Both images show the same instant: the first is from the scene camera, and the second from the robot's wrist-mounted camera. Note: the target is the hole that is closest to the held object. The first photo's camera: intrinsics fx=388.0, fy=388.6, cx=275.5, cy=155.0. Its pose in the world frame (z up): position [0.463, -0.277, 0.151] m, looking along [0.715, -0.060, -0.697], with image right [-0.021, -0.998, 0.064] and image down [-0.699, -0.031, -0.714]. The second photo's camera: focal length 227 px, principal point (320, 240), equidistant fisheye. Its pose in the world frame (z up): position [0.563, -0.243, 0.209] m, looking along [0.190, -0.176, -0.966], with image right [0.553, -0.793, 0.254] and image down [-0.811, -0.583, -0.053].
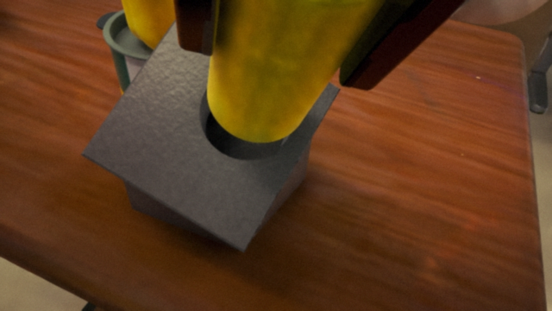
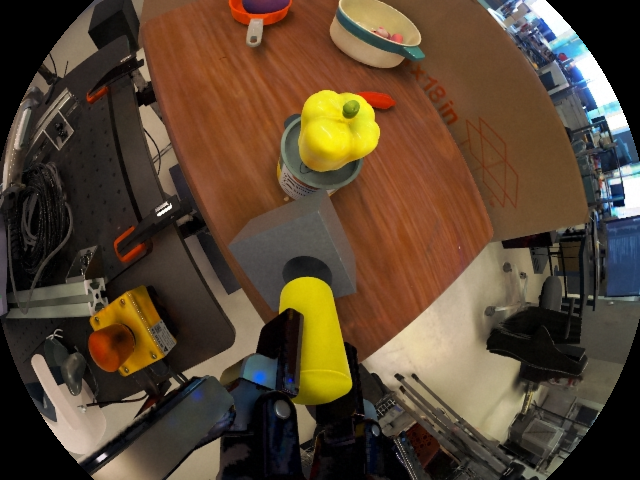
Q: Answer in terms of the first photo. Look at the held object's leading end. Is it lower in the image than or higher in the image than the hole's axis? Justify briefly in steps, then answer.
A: Leading end at (258, 95), hole at (247, 113)
Gap along the axis ≈ 18.0 mm
Pushed straight in, it lands at (254, 110)
Its miss has a component of 2.7 px toward the top of the picture
Scale that way ≈ 2.91 px/mm
Offset = 2.7 / 2.91 = 0.9 mm
Answer: higher
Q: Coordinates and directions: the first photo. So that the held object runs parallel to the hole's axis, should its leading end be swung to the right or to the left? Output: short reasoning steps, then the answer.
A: Leading end at (258, 95)
30 mm back along its center line: (281, 34)
If it were straight, that would be at (266, 56)
The difference has a component of 15.3 px to the right
At about 4.59 px/mm, that's 15.3 / 4.59 = 3.3 mm
Its tail end leans asin(3.3 / 30) = 6° that way, so its leading end points to the left
Answer: right
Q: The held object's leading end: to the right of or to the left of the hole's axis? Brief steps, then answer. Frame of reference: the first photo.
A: Leading end at (258, 95), hole at (247, 113)
Gap along the axis ≈ 18.0 mm
Pushed straight in, it lands at (254, 110)
Its miss has a component of 7.3 px to the right
Scale that way ≈ 2.98 px/mm
Offset = 7.3 / 2.98 = 2.4 mm
Answer: right
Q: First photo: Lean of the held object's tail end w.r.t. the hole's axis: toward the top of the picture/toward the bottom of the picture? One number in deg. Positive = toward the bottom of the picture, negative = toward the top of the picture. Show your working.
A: Leading end at (258, 95)
30 mm back along its center line: (281, 34)
If it were straight, that would be at (266, 56)
The difference has a component of 24.7 px toward the top of the picture
At about 4.41 px/mm, that's 24.7 / 4.41 = 5.6 mm
Its tail end leans asin(5.6 / 30) = 11° that way, so its leading end points toward the bottom of the picture
Answer: -11
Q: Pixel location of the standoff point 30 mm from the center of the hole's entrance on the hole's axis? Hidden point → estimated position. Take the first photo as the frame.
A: (251, 86)
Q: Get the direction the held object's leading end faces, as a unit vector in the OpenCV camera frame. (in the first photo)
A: [-0.21, 0.31, 0.93]
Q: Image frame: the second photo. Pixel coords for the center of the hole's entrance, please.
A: (307, 277)
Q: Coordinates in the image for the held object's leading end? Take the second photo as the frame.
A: (306, 297)
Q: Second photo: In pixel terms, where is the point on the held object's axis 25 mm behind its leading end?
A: (308, 329)
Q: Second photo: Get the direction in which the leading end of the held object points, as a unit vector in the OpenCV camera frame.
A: [-0.09, -0.41, 0.91]
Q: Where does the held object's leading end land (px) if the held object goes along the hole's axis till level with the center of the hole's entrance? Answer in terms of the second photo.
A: (311, 278)
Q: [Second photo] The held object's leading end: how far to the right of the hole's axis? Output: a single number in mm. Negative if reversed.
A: 2.6
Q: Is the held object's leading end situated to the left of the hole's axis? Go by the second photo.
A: no
